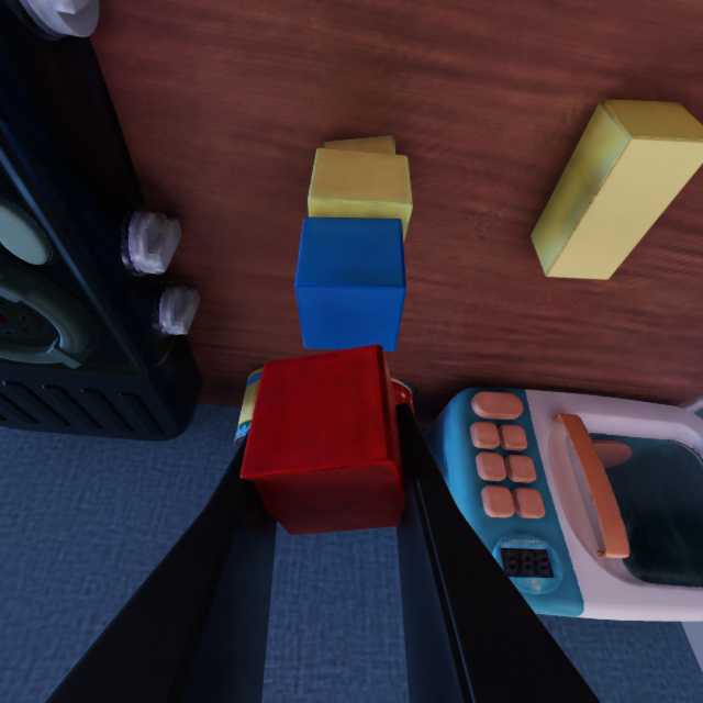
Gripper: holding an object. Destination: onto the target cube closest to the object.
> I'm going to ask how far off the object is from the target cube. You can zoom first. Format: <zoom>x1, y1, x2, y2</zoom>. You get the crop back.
<zoom>180, 230, 500, 550</zoom>
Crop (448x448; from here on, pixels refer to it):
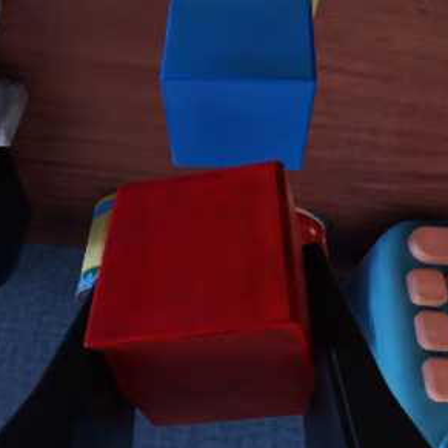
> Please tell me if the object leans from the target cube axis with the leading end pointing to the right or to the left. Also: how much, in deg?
left, 2°
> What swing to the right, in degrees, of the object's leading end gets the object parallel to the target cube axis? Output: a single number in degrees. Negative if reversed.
2
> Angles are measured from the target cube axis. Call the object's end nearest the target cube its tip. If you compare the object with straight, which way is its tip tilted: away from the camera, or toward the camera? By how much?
Away from the camera, 10 degrees
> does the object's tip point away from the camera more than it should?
yes
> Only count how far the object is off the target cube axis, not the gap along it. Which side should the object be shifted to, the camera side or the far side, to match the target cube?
The camera side, 3 mm.
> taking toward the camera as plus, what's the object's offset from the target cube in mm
-3 mm
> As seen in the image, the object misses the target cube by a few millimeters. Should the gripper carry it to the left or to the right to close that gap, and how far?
To the right, 3 mm
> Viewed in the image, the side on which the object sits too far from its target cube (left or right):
Left
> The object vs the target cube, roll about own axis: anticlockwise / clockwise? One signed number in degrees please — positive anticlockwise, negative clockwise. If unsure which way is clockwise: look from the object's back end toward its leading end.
13
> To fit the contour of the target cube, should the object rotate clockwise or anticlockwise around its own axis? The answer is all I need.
clockwise
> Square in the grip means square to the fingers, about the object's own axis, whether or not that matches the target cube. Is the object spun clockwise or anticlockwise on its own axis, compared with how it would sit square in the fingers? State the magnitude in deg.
anticlockwise, 13°
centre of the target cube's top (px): (238, 129)
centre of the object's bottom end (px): (218, 226)
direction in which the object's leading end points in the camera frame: [0.00, -0.71, 0.71]
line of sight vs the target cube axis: 51°
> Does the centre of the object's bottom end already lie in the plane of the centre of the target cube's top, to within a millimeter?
no
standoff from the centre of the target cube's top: 21 mm
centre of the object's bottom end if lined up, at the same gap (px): (233, 218)
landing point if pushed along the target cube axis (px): (224, 138)
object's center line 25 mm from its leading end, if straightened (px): (208, 365)
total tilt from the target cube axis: 10°
